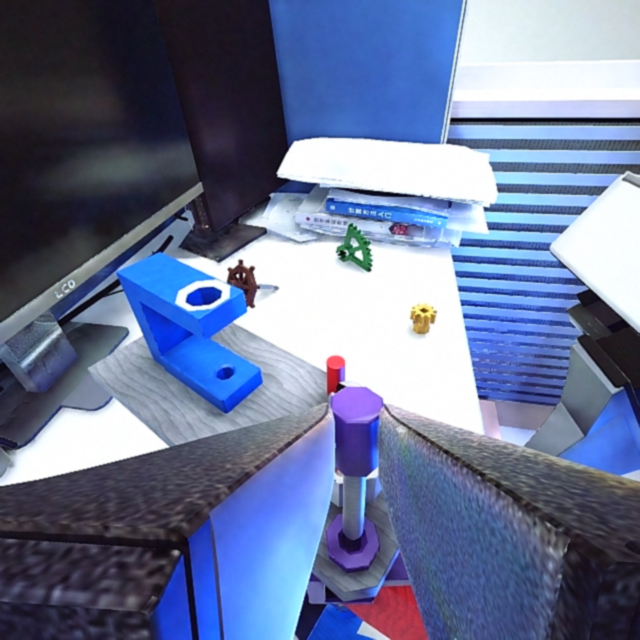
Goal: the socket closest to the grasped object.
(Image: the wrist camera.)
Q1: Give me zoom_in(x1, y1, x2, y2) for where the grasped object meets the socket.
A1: zoom_in(290, 480, 390, 580)
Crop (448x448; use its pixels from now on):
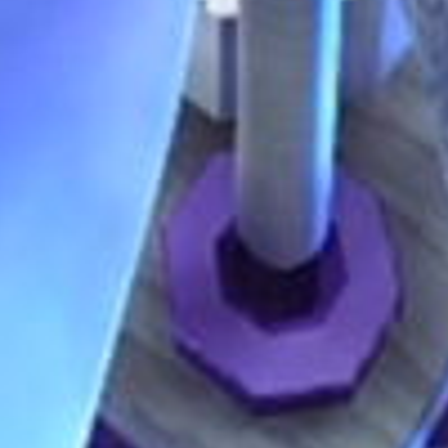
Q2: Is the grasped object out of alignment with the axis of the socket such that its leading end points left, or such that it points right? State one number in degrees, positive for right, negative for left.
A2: 1
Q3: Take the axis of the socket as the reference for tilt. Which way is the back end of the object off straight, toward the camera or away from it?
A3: Away from the camera, by 7°.
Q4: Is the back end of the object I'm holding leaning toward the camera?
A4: No.
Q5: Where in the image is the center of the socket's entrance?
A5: (280, 262)
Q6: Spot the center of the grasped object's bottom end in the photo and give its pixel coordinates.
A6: (280, 244)
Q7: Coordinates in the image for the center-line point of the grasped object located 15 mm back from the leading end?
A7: (284, 133)
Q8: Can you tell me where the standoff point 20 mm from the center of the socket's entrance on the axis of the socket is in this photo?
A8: (287, 145)
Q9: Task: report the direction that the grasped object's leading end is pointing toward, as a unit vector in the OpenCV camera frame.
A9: [0.03, 0.85, 0.53]
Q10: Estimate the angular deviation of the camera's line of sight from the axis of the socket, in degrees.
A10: 21
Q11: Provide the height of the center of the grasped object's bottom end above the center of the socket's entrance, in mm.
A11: 1.9
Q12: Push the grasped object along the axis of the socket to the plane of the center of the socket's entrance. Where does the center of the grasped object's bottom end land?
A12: (280, 254)
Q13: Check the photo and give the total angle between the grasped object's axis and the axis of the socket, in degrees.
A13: 7
